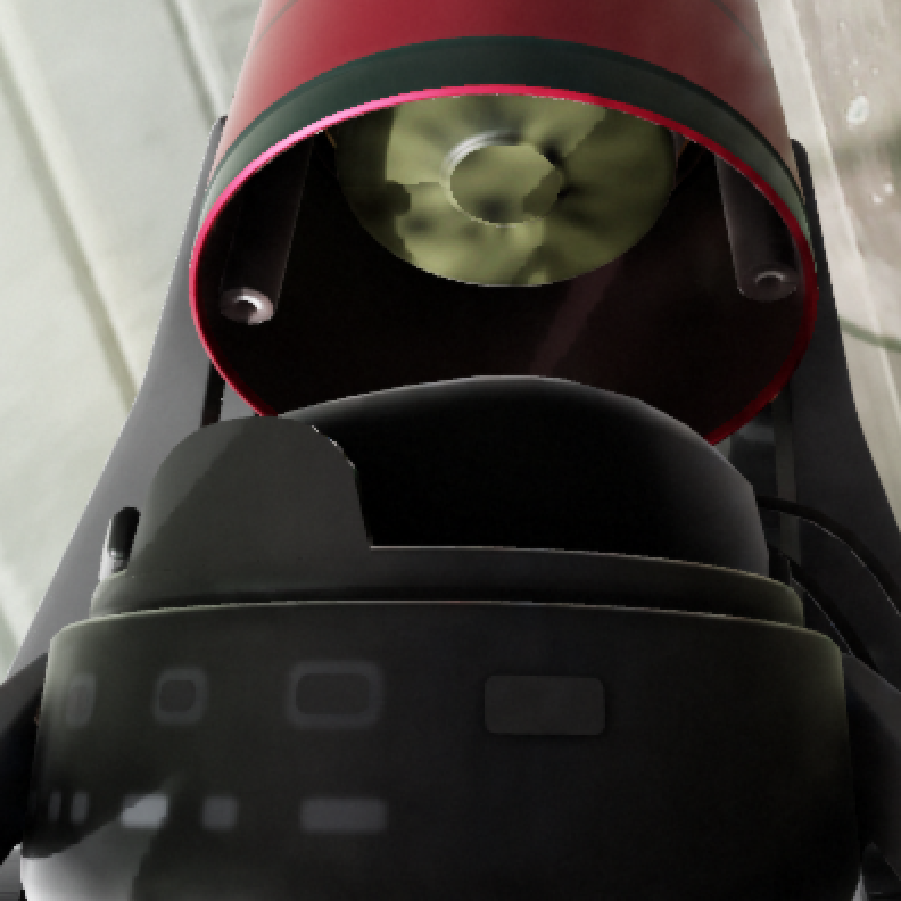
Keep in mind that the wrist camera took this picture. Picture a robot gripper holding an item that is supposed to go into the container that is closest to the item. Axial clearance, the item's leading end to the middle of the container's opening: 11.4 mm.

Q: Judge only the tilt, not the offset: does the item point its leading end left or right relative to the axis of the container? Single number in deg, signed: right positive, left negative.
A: -1.3
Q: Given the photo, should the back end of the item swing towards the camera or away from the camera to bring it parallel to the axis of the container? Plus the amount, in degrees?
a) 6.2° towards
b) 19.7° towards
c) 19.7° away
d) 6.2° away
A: b
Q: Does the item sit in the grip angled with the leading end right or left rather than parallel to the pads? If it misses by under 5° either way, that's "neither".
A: neither
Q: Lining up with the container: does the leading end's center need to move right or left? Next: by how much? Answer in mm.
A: right, 0.5 mm
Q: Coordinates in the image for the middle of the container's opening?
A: [501, 327]
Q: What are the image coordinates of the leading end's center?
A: [493, 416]
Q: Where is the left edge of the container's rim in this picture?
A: [201, 318]
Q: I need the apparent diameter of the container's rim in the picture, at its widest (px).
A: 605 px
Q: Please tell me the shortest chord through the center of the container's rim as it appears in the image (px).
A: 393 px
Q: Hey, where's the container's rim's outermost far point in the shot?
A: [495, 490]
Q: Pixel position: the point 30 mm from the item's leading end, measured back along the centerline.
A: [491, 761]
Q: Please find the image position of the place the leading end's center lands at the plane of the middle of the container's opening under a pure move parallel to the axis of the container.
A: [496, 325]
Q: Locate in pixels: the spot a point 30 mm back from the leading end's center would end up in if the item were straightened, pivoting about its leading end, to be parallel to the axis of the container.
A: [483, 735]
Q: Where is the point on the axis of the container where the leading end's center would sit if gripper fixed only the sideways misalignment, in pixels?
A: [498, 418]
